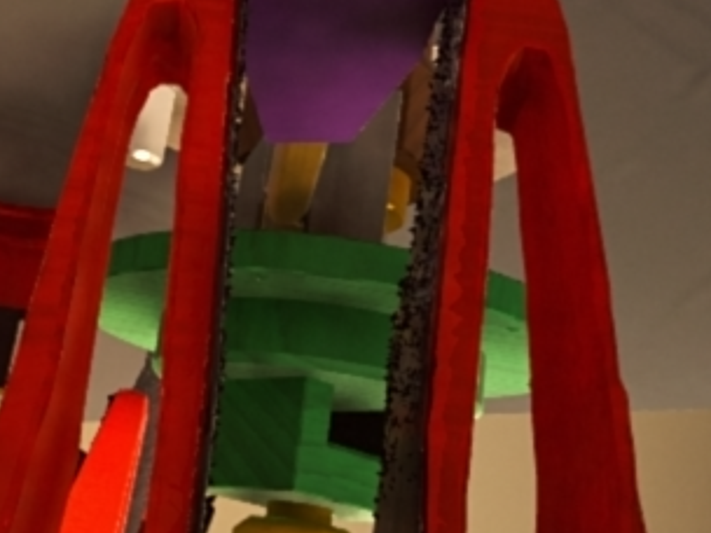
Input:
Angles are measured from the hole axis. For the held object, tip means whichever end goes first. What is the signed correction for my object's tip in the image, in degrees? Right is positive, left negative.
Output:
5°
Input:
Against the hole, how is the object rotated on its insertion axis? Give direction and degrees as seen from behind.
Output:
Anticlockwise 10°
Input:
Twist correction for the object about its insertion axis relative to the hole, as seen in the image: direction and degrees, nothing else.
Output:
clockwise 10°
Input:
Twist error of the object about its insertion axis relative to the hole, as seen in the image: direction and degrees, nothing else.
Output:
counterclockwise 10°
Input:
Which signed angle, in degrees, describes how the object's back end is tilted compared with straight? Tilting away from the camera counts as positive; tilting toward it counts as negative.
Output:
-2°
